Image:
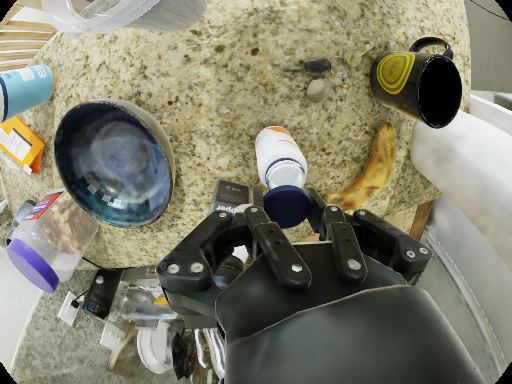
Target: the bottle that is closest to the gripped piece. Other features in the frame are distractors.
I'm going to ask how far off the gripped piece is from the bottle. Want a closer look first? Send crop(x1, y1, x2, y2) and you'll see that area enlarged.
crop(220, 150, 320, 250)
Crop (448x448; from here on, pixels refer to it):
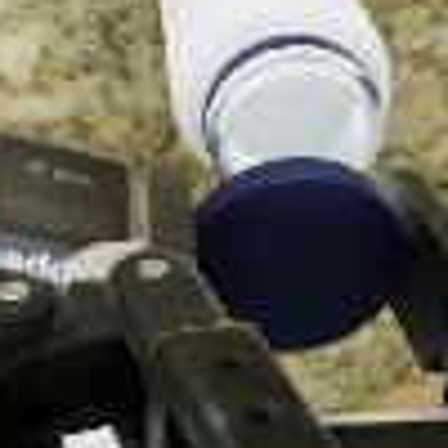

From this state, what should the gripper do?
Shift the gripped piece 7.2 mm to the right and 2.5 mm further from the camera. Then push it straight on.
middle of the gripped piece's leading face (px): (290, 249)
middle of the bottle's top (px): (300, 144)
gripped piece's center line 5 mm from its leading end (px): (295, 268)
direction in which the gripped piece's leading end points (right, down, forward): [-0.04, -0.57, 0.82]
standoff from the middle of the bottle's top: 35.2 mm
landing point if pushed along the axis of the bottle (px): (263, 144)
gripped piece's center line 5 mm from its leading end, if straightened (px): (295, 267)
